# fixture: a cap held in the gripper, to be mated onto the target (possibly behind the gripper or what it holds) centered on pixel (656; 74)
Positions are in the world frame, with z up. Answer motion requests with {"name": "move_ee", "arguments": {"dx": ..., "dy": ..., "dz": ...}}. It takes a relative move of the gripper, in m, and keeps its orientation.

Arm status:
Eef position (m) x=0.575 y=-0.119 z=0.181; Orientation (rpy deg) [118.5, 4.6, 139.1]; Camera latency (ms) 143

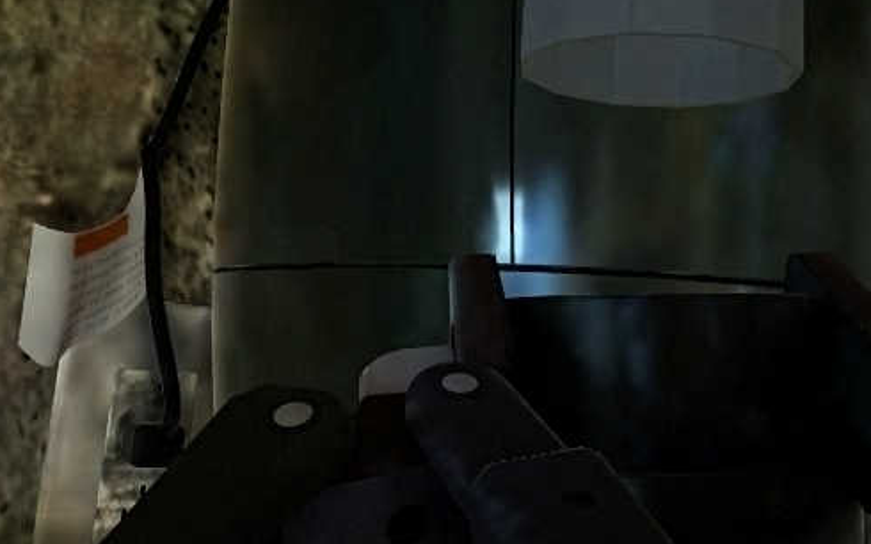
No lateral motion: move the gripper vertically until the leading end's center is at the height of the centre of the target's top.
{"name": "move_ee", "arguments": {"dx": 0.000, "dy": 0.000, "dz": -0.032}}

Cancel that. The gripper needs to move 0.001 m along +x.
{"name": "move_ee", "arguments": {"dx": 0.001, "dy": 0.000, "dz": 0.000}}
